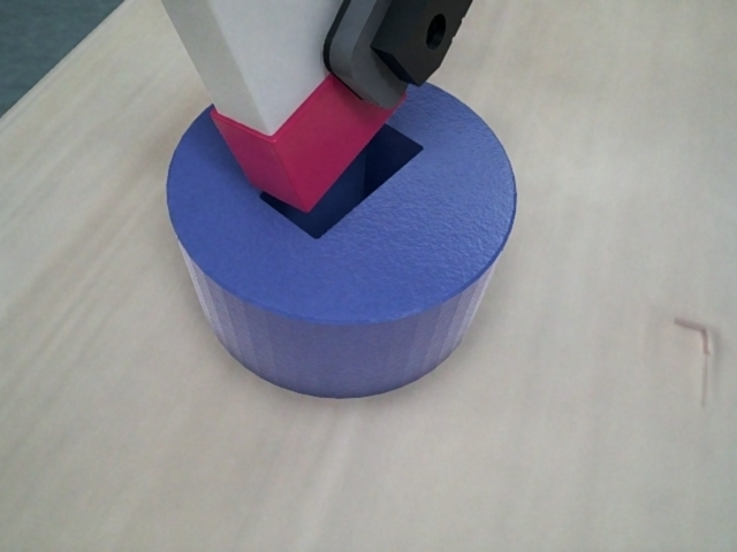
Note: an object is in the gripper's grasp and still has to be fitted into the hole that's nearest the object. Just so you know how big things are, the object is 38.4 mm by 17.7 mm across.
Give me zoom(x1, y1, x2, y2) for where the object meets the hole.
zoom(170, 0, 510, 340)
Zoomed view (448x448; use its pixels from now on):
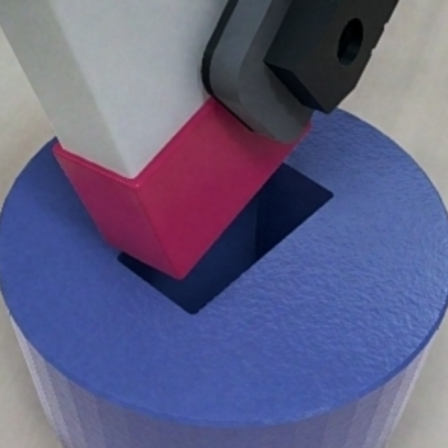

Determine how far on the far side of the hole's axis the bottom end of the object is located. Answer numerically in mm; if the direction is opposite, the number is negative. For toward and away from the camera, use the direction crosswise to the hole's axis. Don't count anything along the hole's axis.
3

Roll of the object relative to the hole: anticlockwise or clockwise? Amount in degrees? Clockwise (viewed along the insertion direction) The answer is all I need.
4° anticlockwise

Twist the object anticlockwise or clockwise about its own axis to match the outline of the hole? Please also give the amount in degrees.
4° clockwise

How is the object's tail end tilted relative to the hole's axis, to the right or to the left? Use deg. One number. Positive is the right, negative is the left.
-15

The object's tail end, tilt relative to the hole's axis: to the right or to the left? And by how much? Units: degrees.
15° left

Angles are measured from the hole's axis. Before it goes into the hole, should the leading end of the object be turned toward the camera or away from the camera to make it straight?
toward

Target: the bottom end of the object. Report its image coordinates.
(211, 183)

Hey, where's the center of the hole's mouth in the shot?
(229, 225)

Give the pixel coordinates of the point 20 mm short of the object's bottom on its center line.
(177, 92)

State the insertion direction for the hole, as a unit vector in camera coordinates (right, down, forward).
[-0.06, 0.55, 0.83]

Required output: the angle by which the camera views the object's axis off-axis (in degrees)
46

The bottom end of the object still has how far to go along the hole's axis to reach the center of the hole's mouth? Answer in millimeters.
8 mm

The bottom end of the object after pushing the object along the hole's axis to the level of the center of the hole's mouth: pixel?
(211, 214)

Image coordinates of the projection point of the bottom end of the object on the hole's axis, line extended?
(230, 194)
